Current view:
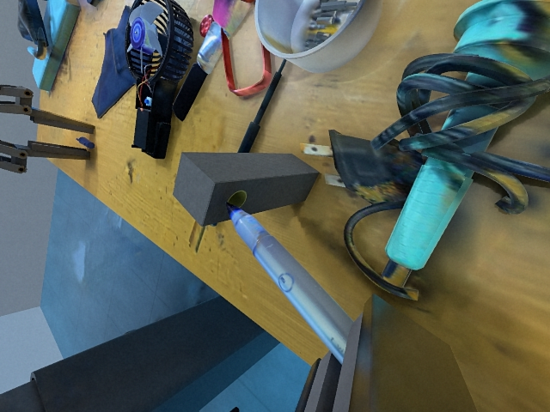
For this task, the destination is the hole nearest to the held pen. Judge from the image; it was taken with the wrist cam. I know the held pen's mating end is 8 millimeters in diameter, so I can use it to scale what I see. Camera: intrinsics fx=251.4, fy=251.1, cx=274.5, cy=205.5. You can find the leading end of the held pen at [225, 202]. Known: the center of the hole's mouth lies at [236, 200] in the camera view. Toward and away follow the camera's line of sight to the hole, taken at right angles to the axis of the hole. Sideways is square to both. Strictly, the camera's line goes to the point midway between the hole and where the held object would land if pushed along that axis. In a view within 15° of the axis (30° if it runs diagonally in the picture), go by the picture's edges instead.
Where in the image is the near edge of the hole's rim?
[232, 196]
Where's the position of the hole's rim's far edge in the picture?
[241, 205]
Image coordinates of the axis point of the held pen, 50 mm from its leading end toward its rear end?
[303, 291]
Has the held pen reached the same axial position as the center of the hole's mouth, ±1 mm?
yes
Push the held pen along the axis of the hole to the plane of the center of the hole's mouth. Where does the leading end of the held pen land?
[225, 202]
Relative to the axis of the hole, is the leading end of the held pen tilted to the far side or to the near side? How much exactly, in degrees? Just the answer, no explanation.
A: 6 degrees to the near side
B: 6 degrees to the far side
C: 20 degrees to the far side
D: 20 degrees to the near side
B
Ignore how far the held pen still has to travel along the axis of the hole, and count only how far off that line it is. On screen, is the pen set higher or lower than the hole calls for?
lower
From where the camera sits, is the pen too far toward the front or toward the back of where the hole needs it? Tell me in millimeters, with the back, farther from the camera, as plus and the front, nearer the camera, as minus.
-5.4 mm
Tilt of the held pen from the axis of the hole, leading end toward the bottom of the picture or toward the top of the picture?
up
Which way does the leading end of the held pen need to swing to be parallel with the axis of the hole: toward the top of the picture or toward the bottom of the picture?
down
